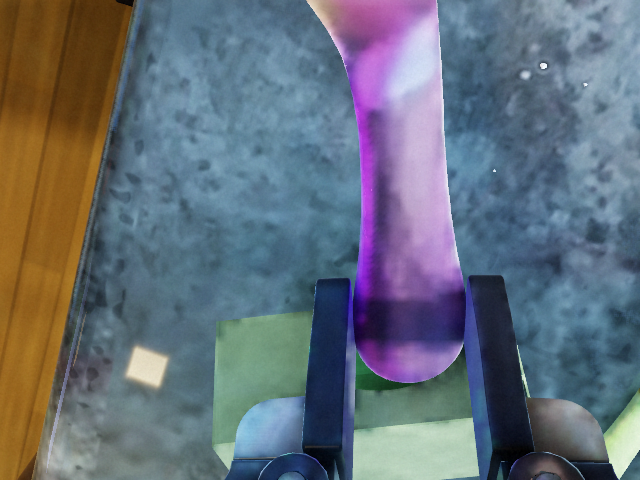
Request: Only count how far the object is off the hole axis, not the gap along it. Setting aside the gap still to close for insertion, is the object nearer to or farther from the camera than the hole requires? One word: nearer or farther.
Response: nearer

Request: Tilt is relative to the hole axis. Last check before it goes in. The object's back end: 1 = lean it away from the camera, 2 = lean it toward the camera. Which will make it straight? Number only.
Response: 2

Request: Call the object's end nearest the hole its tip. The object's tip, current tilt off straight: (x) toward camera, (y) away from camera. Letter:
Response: x

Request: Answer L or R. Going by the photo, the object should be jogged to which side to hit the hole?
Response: L

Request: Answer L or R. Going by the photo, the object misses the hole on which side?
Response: R

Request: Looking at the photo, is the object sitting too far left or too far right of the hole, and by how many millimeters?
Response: Too far right, 6 mm
